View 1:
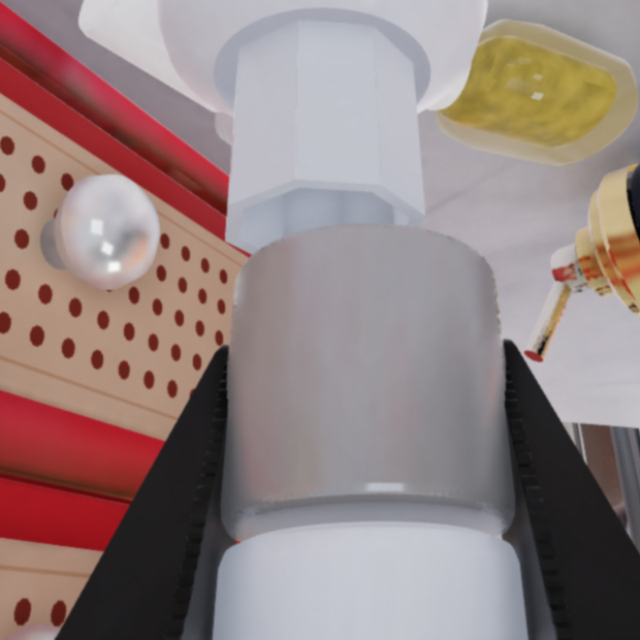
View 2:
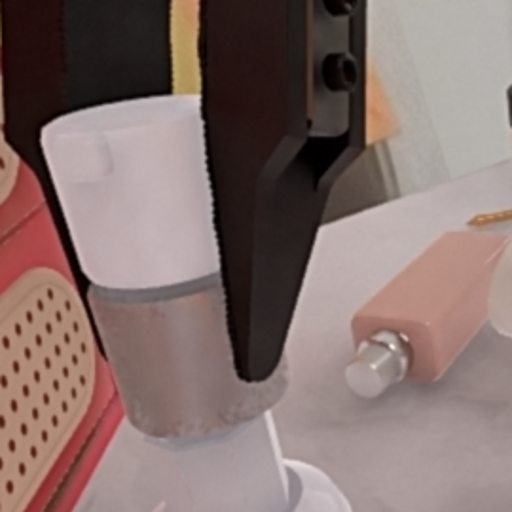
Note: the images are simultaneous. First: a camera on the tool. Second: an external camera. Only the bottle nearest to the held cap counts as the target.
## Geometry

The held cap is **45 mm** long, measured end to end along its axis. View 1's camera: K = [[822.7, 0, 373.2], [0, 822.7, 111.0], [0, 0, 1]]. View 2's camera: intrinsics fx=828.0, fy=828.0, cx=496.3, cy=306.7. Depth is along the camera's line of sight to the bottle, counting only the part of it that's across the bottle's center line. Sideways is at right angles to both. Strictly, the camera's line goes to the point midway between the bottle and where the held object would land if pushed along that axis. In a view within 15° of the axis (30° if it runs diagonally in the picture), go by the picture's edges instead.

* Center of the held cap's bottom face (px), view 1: (365, 280)
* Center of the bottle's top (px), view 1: (323, 228)
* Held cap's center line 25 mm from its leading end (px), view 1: (369, 574)
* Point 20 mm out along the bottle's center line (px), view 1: (323, 442)
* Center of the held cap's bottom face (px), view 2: (212, 397)
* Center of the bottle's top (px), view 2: (206, 414)
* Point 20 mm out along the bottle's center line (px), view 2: (173, 305)
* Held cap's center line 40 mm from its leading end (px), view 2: (143, 146)
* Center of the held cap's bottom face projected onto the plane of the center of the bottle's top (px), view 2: (220, 423)
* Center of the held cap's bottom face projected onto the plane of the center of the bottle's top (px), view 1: (364, 234)
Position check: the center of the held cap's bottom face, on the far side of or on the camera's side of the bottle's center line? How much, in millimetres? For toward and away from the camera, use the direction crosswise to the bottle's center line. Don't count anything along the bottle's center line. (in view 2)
Camera's side, 4.0 mm
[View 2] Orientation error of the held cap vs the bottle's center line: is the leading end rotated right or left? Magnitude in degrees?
Left, 0.9°
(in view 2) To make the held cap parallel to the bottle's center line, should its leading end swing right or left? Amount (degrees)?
Right, 0.9°
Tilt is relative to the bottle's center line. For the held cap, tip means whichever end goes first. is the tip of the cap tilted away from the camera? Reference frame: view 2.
no
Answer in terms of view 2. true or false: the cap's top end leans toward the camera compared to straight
false
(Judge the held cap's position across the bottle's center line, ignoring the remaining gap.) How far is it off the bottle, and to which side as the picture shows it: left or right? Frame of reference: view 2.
1.7 mm to the right
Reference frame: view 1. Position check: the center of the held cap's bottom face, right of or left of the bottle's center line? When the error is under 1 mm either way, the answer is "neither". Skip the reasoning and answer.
Right
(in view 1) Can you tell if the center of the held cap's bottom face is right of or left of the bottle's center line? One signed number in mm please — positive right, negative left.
4.0
